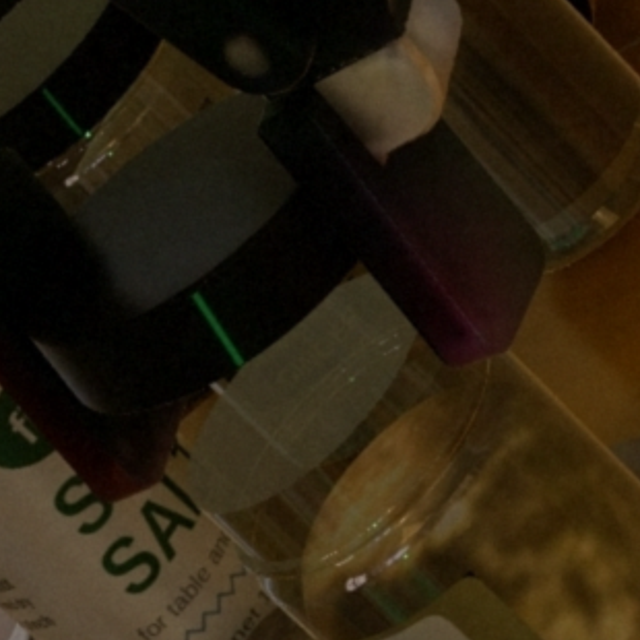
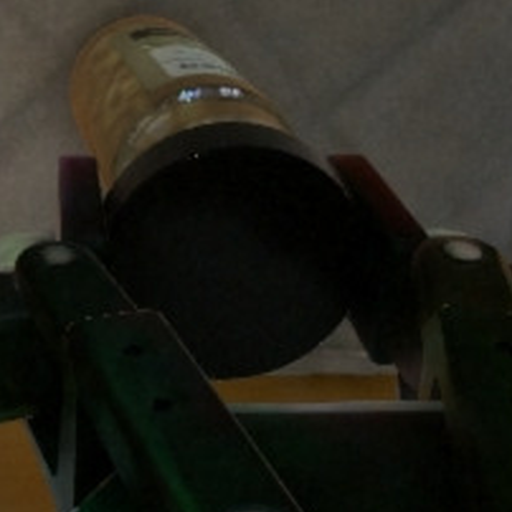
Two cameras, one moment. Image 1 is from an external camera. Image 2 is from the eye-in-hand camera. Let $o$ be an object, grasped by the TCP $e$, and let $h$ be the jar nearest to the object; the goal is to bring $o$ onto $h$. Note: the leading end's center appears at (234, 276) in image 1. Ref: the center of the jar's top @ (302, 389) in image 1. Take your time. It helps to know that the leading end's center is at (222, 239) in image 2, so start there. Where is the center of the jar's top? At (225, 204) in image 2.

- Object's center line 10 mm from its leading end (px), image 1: (181, 211)
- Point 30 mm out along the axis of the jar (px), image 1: (122, 217)
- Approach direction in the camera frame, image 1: [0.64, 0.65, 0.41]
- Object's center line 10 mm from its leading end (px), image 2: (232, 269)
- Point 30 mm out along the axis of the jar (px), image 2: (278, 277)
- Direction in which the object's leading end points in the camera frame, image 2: [-0.02, -0.39, 0.92]
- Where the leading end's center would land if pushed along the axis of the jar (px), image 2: (196, 201)
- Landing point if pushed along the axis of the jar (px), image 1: (337, 376)

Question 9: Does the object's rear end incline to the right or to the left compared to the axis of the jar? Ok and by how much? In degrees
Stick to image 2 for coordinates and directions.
Left, 6.2°

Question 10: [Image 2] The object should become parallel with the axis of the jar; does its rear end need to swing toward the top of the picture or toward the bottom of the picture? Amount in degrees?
Up, 3.3°

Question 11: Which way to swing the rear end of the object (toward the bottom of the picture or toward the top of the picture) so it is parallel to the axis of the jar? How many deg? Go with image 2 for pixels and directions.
Up, 3.3°

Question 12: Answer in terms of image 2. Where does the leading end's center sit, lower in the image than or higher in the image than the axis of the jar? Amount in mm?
Higher, 1 mm

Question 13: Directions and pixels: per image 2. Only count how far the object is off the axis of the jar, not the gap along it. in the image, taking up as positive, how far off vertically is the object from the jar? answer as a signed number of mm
+1 mm

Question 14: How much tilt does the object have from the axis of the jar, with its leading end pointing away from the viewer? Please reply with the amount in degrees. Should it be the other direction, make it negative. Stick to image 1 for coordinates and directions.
1.3
